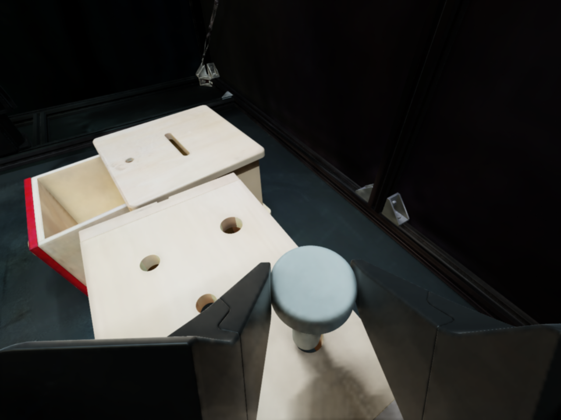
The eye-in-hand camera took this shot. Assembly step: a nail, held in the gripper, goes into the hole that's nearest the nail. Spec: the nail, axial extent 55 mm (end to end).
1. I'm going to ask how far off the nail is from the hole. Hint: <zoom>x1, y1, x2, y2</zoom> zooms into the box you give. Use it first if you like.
<zoom>230, 270, 340, 380</zoom>
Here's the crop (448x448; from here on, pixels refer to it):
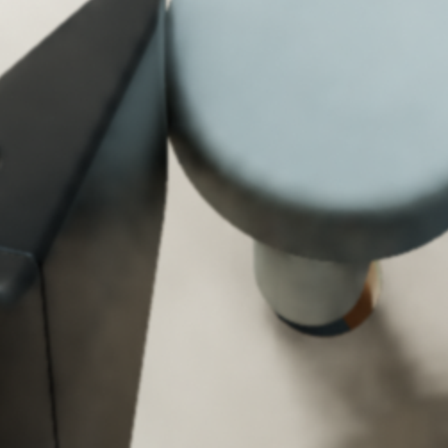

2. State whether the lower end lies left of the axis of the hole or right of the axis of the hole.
left

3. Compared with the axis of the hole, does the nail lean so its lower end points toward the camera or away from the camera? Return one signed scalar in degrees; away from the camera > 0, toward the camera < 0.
-1.0

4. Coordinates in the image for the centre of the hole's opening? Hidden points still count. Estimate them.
(320, 271)

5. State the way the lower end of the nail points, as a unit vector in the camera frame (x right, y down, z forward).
[0.02, 0.71, 0.70]

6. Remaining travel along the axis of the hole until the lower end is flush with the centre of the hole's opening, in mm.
5 mm

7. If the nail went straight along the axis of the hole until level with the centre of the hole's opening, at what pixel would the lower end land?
(307, 282)
